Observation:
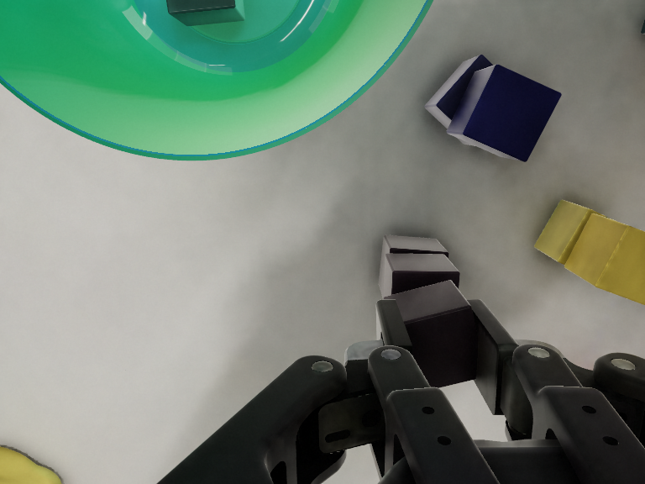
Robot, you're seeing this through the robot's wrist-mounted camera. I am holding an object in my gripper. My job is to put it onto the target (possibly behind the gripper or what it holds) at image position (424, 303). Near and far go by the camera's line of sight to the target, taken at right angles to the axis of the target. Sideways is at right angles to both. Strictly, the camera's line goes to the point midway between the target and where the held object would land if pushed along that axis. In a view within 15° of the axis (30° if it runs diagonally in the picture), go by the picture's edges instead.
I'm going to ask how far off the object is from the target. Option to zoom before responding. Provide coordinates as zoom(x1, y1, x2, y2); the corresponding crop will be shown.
zoom(360, 230, 510, 380)
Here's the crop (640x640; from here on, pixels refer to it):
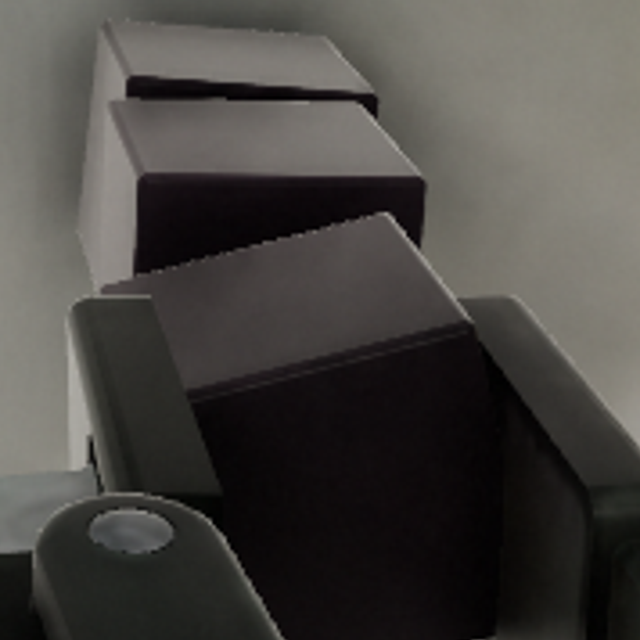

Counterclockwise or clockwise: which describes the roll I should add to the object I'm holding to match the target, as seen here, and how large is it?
Clockwise, 16°.

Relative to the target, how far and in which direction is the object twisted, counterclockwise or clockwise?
It's twisted 16° counterclockwise.

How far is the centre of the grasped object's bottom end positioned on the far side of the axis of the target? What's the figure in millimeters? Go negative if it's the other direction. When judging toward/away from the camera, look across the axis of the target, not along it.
2

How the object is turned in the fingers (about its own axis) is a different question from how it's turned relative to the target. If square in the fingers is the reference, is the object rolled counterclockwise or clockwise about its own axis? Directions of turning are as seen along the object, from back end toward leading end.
counterclockwise

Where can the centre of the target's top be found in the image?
(275, 313)

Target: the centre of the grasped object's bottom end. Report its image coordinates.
(273, 381)

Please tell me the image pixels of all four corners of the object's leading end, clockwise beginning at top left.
(94, 283), (389, 208), (449, 477), (163, 547)

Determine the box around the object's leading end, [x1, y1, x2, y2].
[94, 208, 449, 547]

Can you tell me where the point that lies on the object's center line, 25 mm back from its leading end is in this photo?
(340, 517)

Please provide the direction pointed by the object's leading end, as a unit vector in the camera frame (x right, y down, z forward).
[0.01, -0.24, 0.97]

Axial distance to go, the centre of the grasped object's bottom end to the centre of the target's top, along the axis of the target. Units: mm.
8 mm

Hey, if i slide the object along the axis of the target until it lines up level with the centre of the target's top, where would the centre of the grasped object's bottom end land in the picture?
(256, 344)

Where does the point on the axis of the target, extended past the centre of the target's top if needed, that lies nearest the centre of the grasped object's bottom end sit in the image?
(294, 349)

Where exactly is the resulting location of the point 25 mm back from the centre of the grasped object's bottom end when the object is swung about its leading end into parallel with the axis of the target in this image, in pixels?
(340, 519)
